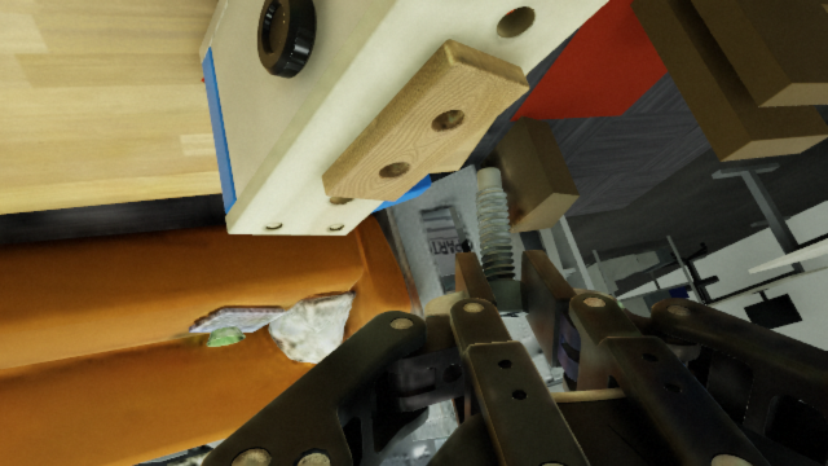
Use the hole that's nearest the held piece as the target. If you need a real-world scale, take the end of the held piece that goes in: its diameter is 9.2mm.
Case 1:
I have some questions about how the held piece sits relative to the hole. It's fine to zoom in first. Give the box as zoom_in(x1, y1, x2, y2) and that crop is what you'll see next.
zoom_in(400, 10, 630, 240)
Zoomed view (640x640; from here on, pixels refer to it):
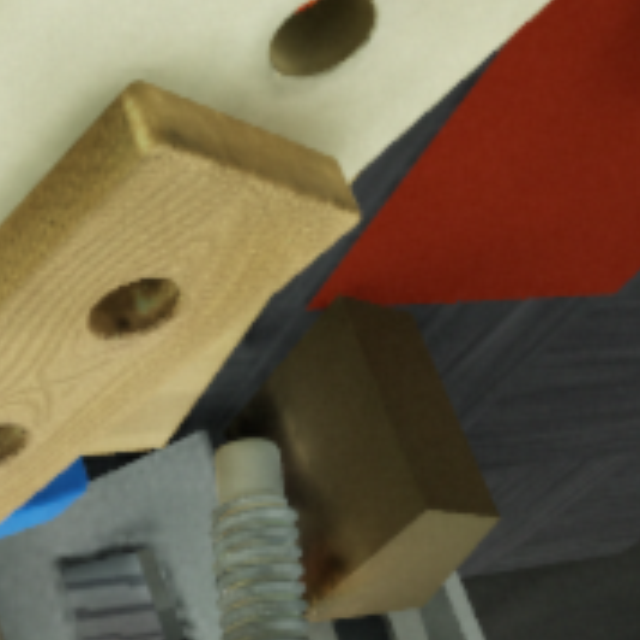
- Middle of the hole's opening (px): [135, 309]
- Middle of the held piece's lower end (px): [246, 450]
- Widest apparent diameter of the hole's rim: 96 px
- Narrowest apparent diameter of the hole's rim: 50 px
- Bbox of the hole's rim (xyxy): [89, 279, 181, 338]
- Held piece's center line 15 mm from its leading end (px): [257, 558]
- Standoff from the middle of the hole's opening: 25.2 mm
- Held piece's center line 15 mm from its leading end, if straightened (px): [284, 552]
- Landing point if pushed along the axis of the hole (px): [187, 292]
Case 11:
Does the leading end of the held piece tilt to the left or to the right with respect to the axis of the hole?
Right
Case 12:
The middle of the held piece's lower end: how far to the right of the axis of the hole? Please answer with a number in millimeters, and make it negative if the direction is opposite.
7.4
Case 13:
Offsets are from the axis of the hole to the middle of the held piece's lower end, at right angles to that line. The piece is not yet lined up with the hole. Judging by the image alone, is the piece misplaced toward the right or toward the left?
Toward the right
